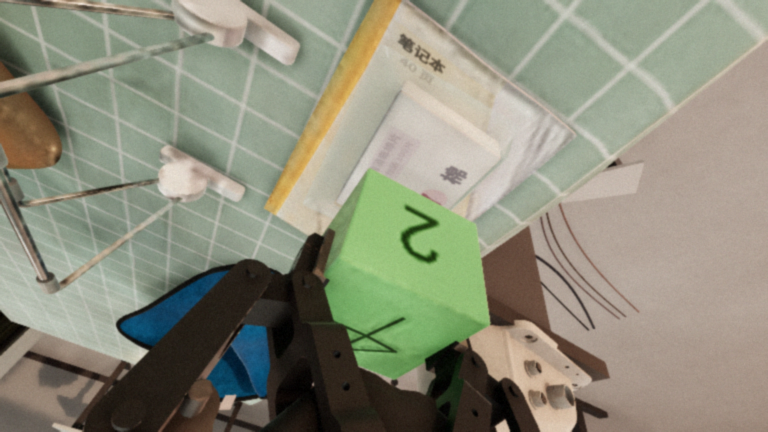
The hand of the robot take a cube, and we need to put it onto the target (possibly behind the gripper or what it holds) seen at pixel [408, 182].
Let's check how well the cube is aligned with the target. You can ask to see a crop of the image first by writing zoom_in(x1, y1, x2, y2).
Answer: zoom_in(200, 0, 620, 420)
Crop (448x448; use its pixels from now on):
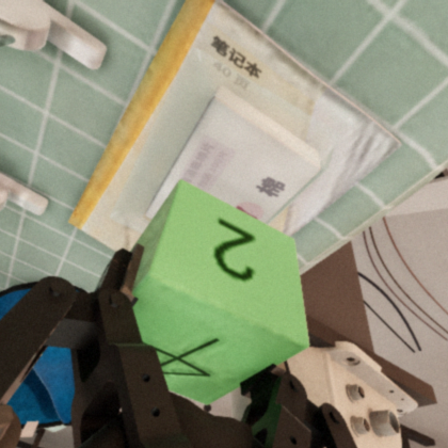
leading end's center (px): (202, 250)
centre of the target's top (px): (222, 194)
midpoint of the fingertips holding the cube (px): (195, 294)
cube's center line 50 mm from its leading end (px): (189, 326)
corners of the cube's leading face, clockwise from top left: (184, 171), (295, 239), (216, 308), (123, 260)
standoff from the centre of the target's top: 46.3 mm
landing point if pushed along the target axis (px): (214, 199)
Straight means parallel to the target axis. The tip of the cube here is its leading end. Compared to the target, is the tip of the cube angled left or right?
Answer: Left.
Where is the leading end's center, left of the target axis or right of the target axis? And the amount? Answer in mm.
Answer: left, 4.2 mm
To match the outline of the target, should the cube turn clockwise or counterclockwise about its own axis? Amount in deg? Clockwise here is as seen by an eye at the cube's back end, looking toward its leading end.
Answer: counterclockwise, 3 deg
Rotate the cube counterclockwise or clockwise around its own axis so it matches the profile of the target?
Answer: counterclockwise
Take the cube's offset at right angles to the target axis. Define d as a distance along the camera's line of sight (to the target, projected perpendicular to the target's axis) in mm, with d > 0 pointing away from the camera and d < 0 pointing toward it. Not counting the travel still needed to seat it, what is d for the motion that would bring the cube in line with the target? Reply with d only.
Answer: -5.7
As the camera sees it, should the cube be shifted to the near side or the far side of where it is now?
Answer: the near side
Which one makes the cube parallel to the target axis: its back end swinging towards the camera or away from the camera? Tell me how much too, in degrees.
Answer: away, 5 deg
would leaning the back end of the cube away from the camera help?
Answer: yes
